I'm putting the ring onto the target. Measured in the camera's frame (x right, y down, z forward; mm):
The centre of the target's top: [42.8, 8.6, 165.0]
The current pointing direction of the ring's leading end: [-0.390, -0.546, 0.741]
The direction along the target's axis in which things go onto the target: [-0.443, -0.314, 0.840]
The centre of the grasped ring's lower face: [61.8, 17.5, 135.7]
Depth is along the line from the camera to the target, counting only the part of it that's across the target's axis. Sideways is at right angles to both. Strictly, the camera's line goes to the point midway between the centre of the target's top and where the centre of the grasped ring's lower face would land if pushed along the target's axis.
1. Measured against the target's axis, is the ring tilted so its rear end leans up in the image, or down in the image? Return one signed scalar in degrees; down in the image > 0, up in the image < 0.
13.8
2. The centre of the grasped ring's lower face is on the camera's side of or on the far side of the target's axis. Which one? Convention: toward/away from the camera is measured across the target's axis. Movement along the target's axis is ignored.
far side
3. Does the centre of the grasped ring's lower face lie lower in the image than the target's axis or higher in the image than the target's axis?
higher
